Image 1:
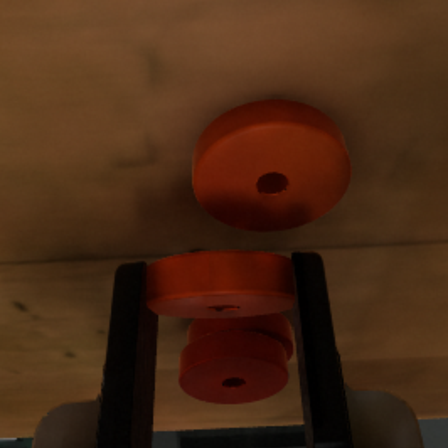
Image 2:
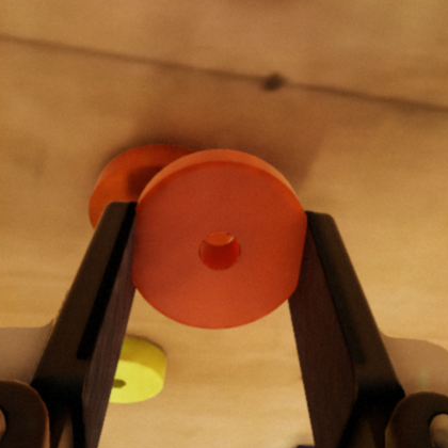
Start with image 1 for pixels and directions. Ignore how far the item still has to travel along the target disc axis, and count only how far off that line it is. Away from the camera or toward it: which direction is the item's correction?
Toward the camera.
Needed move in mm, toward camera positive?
14.0 mm
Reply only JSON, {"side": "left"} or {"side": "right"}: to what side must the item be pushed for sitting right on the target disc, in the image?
{"side": "right"}
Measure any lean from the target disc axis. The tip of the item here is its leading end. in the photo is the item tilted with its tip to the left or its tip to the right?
right
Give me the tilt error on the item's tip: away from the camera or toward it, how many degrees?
Toward the camera, 22°
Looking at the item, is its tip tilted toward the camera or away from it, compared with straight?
toward
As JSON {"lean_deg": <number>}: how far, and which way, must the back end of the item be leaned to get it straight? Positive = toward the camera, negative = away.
{"lean_deg": 22}
